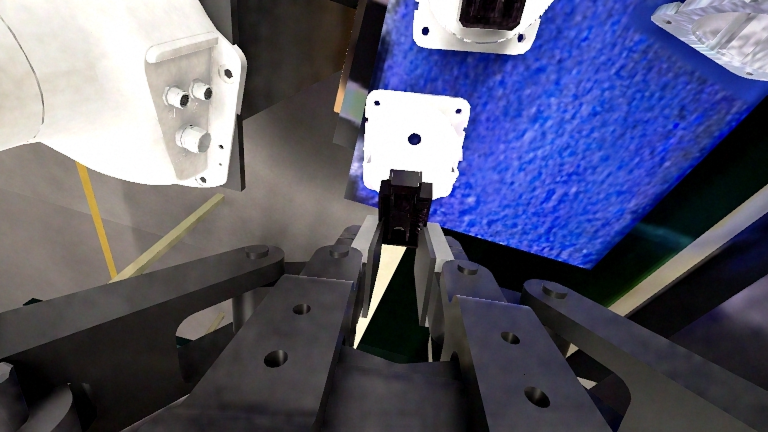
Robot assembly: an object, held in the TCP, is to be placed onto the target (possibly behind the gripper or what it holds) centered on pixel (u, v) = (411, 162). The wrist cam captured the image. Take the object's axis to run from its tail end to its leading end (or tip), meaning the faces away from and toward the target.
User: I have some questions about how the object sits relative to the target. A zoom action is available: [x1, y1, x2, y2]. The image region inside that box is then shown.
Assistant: [270, 40, 520, 290]
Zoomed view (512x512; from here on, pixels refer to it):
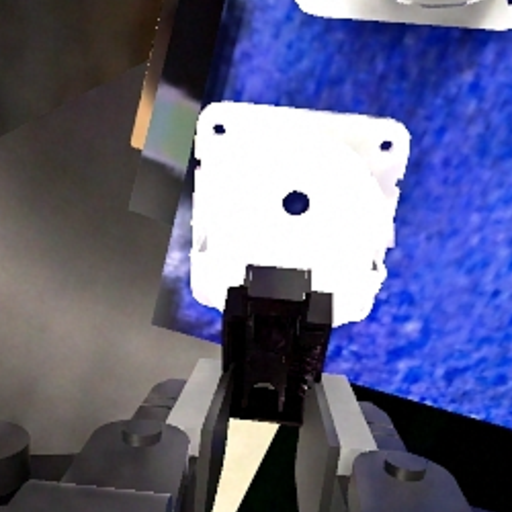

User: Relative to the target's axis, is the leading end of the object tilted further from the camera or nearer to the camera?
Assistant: nearer

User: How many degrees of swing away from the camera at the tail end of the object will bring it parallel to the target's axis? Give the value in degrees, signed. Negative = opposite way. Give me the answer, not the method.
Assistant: -16

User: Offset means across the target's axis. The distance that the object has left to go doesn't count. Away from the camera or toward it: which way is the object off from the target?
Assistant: away

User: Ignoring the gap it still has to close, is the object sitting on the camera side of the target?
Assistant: No

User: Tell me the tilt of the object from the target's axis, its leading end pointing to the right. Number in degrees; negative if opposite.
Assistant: 2

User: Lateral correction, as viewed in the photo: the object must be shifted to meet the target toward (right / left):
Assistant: Right
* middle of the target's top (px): (289, 250)
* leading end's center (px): (274, 337)
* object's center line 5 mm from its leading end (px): (272, 358)
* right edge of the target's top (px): (394, 255)
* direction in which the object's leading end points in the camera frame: [0.12, -0.76, 0.64]
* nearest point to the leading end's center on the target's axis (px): (288, 296)
